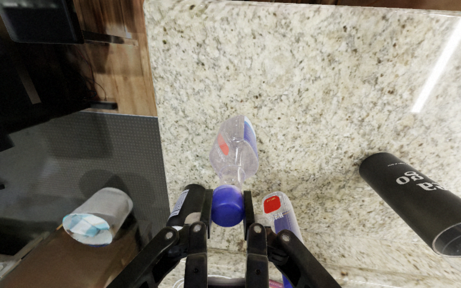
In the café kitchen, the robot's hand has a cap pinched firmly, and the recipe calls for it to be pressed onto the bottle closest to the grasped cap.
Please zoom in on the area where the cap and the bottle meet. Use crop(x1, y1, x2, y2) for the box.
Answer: crop(190, 130, 290, 230)
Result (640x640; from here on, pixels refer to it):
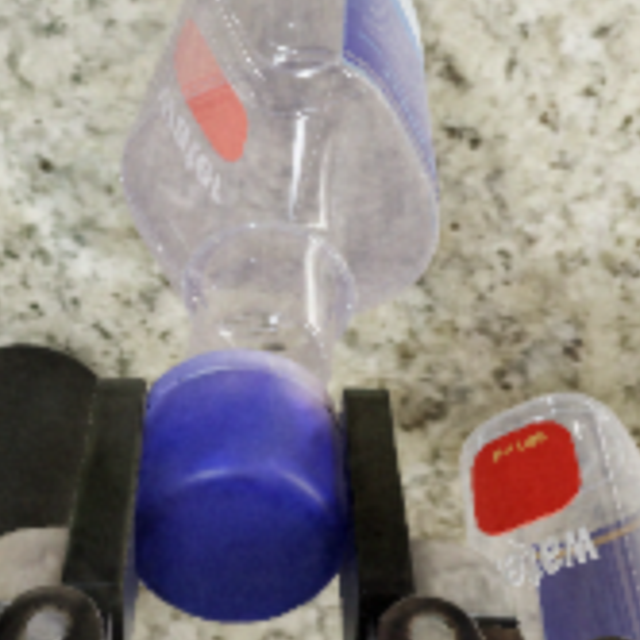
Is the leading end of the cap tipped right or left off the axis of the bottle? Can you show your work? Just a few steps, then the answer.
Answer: Leading end at (238, 429)
20 mm back along its center line: (236, 533)
If it were straight, that would be at (223, 536)
The difference has a component of 12.3 px right
At about 7.46 px/mm, that's 12.3 / 7.46 = 1.6 mm
Its back end leans asin(1.6 / 20) = 5° that way, so its leading end points left
=> left
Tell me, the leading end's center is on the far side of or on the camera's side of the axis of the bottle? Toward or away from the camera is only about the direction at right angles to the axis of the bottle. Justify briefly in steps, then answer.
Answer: Leading end at (238, 429), bottle at (259, 362)
Gap along the axis ≈ 23.6 mm
Pushed straight on, it lands at (252, 330)
Its miss has a component of 30.4 px towards the camera
Scale that way ≈ 4.65 px/mm
Offset = 30.4 / 4.65 = 6.5 mm
=> camera's side
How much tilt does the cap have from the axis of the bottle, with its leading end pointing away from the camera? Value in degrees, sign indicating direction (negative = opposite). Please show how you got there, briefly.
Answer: Leading end at (238, 429)
20 mm back along its center line: (236, 533)
If it were straight, that would be at (223, 536)
The difference has a component of 3.5 px towards the camera
At about 5.36 px/mm, that's 3.5 / 5.36 = 0.7 mm
Its back end leans asin(0.7 / 20) = 2° that way, so its leading end points away from the camera
=> 2
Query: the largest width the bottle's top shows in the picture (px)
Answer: 147
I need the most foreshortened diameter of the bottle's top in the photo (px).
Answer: 115
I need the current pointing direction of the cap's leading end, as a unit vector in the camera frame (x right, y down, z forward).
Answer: [0.00, -0.42, 0.91]
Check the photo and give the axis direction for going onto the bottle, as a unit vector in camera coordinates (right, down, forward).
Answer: [0.08, -0.43, 0.90]
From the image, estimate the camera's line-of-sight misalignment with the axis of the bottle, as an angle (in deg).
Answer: 40
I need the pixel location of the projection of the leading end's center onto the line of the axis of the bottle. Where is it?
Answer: (246, 463)
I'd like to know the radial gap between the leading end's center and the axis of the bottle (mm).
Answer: 6.8
